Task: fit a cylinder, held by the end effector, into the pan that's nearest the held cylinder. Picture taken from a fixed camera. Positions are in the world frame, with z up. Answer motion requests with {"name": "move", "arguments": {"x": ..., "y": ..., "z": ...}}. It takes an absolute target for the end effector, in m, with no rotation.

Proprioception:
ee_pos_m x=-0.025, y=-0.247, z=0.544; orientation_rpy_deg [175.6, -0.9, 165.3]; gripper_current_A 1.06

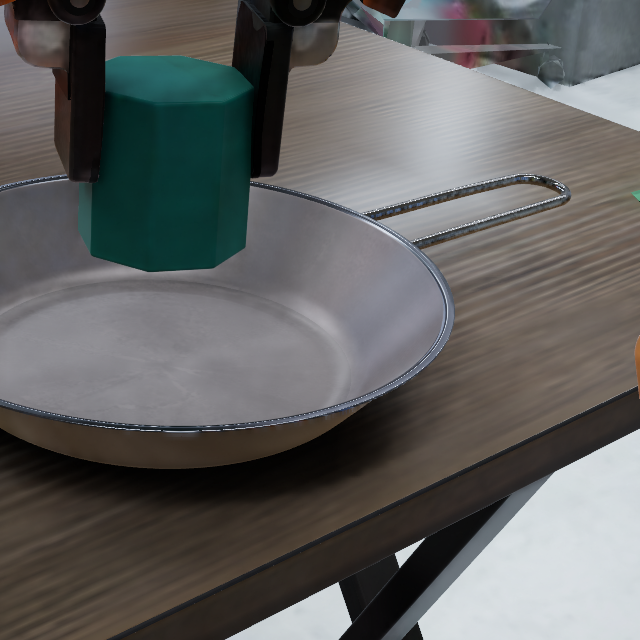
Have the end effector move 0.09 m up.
{"name": "move", "arguments": {"x": -0.025, "y": -0.247, "z": 0.634}}

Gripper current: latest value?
1.06 A

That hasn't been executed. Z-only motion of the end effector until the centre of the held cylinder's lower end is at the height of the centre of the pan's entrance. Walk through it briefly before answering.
Now at x=-0.025, y=-0.247, z=0.544
Move by x=0.000, y=0.000, z=-0.006
x: -0.025 + 0.000 = -0.025
y: -0.247 + 0.000 = -0.247
z: 0.544 - 0.006 = 0.538
So: {"name": "move", "arguments": {"x": -0.025, "y": -0.247, "z": 0.538}}
